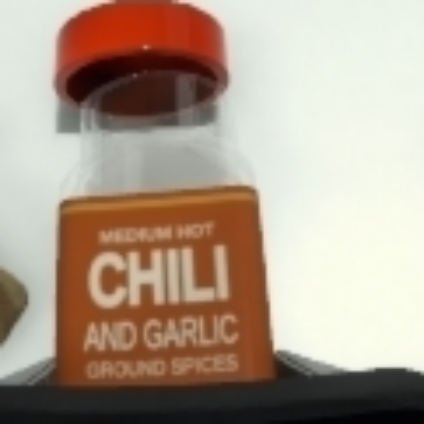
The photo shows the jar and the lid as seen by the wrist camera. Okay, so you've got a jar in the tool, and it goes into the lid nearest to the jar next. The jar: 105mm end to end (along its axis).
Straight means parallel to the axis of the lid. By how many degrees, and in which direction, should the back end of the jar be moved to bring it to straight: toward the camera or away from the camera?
9°, away from the camera
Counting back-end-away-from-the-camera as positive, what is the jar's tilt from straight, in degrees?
-9 degrees
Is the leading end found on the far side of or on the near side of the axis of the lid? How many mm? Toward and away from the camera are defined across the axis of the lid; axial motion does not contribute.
Can't tell exactly from this view: probably between 3 mm to the near side and 7 mm to the far side. A closer look or another angle would help.
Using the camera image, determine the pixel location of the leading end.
(158, 112)
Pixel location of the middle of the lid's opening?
(141, 86)
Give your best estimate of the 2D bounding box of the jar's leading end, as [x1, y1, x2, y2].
[81, 70, 235, 147]
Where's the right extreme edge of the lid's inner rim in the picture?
(219, 83)
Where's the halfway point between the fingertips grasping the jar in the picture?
(161, 372)
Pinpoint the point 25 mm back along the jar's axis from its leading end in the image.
(162, 205)
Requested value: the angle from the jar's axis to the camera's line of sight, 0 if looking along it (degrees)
60
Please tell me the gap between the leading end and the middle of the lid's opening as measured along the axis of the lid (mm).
7
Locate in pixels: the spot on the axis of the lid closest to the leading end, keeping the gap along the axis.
(142, 112)
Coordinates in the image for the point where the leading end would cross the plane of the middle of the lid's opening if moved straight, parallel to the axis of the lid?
(157, 86)
